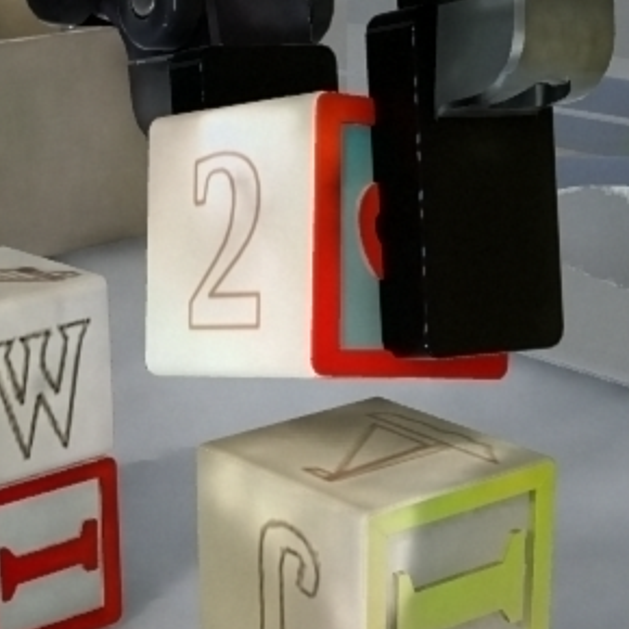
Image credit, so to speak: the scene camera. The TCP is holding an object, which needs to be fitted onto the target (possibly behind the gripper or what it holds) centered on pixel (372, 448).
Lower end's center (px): (323, 378)
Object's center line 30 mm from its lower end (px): (329, 116)
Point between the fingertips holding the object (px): (369, 356)
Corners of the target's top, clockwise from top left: (192, 443), (380, 392), (560, 455), (364, 515)
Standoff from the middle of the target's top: 9.4 mm
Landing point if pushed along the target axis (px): (323, 454)
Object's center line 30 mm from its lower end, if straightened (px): (323, 118)

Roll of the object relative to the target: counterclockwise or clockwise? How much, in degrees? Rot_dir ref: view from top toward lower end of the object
Counterclockwise, 1°

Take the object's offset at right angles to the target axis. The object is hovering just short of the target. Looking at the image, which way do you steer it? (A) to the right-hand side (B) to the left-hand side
A

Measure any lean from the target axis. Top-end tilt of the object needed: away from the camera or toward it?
The top end needs tilting 18° toward the camera.

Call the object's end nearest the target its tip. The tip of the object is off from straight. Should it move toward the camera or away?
away

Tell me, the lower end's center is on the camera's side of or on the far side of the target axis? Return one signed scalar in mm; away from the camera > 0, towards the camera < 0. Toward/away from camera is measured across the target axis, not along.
-2.0

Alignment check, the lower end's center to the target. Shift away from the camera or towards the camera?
Away

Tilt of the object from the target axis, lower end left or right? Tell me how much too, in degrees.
Left, 1°
